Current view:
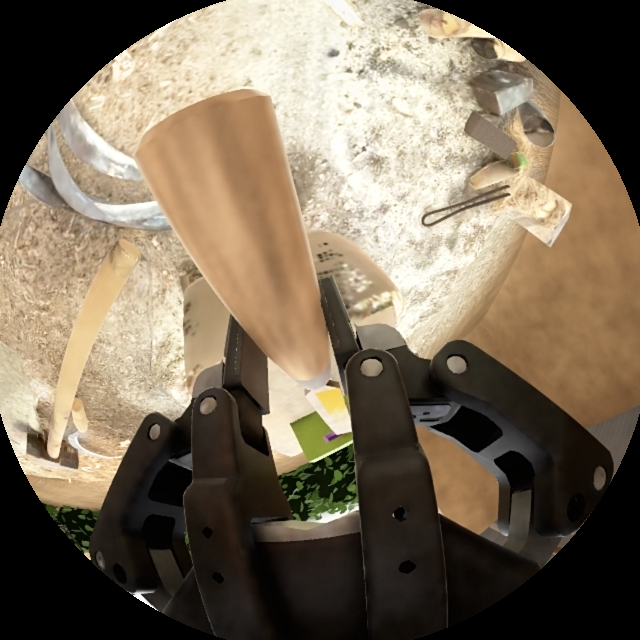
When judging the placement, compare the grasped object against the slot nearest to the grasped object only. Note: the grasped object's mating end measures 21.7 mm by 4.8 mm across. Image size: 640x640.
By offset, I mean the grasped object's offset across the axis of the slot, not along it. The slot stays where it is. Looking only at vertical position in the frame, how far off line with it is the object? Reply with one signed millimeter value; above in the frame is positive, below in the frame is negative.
+3.7 mm

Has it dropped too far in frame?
No

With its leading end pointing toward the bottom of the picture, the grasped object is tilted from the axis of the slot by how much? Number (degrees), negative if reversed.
1.5

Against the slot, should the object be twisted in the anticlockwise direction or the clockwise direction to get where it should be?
anticlockwise

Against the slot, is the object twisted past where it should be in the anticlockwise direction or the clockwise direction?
clockwise

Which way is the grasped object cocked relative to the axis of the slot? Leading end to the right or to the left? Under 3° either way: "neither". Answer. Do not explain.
neither

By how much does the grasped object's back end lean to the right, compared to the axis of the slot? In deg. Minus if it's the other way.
-1.2

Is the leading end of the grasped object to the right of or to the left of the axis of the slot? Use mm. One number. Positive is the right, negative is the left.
12.5

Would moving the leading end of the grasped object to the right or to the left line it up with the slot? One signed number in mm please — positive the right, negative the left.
-12.5

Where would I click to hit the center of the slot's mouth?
(334, 434)

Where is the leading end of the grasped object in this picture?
(344, 431)

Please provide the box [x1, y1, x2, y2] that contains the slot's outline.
[324, 427, 345, 442]

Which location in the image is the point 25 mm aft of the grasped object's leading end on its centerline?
(342, 428)

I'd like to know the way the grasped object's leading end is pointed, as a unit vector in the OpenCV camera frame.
[0.18, 0.59, 0.79]

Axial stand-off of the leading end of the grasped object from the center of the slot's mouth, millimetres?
Can't tell exactly when looking along the axis: probably 0 to 16 mm. A look from the side would help.

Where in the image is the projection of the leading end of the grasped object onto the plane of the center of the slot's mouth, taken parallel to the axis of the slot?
(344, 431)
